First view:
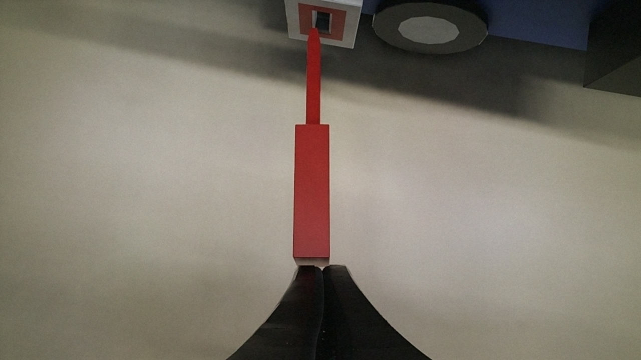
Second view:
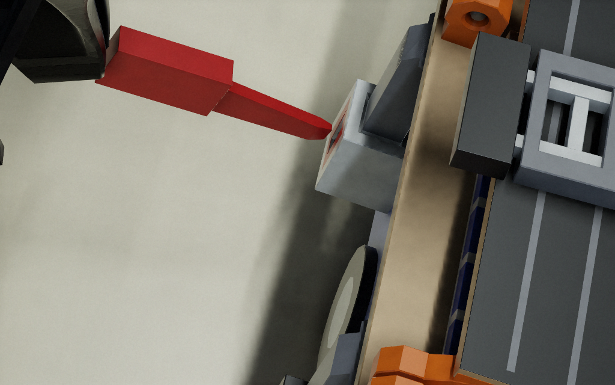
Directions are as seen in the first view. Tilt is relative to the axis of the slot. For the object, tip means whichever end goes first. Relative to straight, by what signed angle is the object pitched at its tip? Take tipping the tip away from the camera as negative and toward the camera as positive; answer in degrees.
-11.8°
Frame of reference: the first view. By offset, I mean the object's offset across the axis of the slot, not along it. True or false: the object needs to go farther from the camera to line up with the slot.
False
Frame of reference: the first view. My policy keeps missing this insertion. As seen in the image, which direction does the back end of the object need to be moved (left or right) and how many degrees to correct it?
Left, 8.9 degrees
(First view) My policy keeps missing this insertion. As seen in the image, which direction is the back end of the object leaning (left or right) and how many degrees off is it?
Right, 8.9 degrees
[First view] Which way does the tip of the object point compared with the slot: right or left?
Left
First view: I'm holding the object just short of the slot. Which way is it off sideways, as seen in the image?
Left.
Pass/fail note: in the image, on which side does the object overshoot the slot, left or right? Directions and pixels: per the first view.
Left
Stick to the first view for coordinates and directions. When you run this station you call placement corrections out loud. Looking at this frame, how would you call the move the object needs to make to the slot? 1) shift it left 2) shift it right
2
